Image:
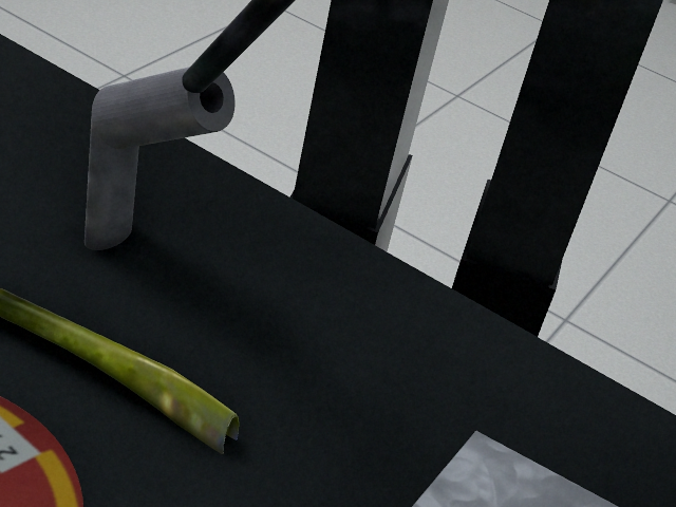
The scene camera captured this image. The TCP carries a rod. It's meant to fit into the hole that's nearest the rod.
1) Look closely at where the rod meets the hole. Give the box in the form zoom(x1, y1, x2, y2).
zoom(140, 0, 310, 170)
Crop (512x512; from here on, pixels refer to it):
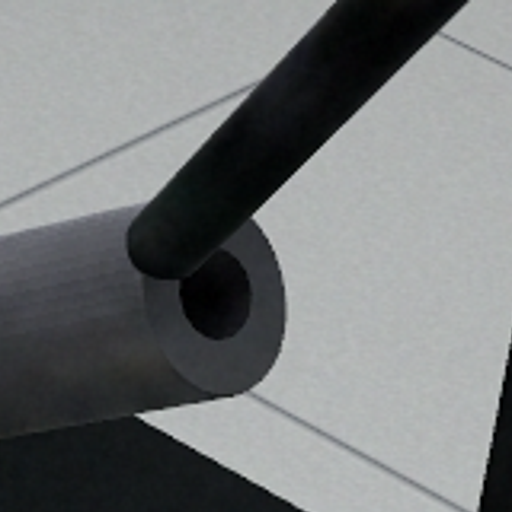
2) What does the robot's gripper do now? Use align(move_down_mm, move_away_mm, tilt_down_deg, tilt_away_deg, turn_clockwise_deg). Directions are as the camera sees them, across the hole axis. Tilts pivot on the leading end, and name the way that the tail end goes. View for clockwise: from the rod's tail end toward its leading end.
align(4.5, 8.0, 19, 14, 0)
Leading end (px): (157, 252)
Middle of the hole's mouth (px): (216, 293)
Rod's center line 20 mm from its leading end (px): (261, 145)
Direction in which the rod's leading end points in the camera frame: [-0.52, 0.32, 0.79]
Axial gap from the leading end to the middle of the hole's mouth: 1.9 mm
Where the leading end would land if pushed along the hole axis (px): (141, 256)
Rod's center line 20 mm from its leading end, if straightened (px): (330, 214)
